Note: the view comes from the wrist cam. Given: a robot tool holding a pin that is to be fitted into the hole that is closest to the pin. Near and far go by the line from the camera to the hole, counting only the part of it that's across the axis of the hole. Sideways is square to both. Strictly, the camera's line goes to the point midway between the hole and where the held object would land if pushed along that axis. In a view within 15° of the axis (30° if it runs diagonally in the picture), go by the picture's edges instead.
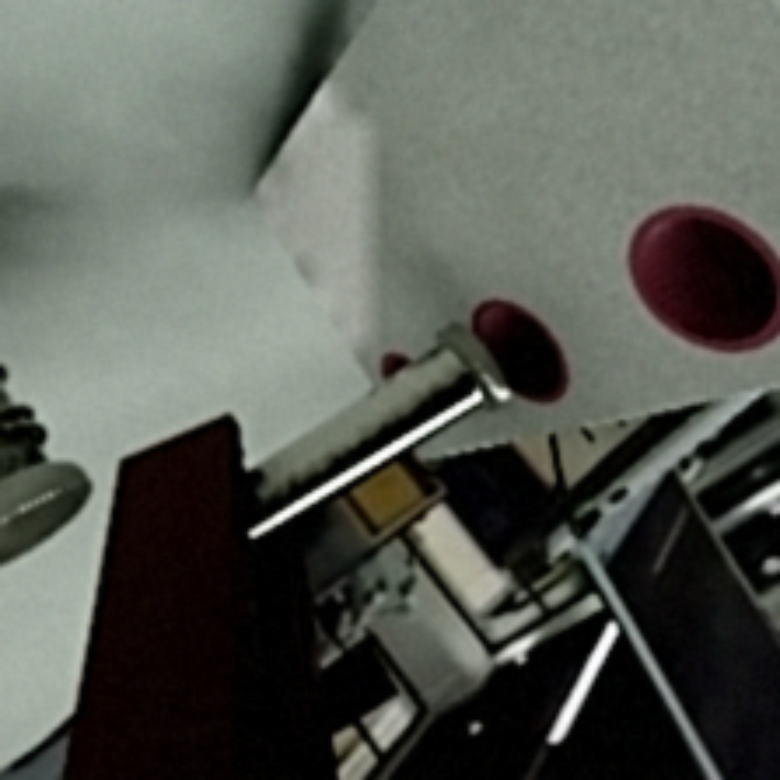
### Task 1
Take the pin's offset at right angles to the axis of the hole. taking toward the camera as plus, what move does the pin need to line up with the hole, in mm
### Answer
-2 mm
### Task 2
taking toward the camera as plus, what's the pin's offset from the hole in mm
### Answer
+2 mm
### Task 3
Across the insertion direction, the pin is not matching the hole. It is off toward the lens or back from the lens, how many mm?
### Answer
Toward the lens, 2 mm.
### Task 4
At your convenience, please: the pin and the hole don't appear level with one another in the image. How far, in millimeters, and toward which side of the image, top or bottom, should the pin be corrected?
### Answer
Toward the bottom, 2 mm
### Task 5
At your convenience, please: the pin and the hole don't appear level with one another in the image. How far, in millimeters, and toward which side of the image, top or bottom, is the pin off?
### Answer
Toward the top, 2 mm
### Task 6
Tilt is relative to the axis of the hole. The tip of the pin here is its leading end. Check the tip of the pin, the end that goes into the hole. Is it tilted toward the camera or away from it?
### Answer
Toward the camera
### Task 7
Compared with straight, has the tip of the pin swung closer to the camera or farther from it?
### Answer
closer
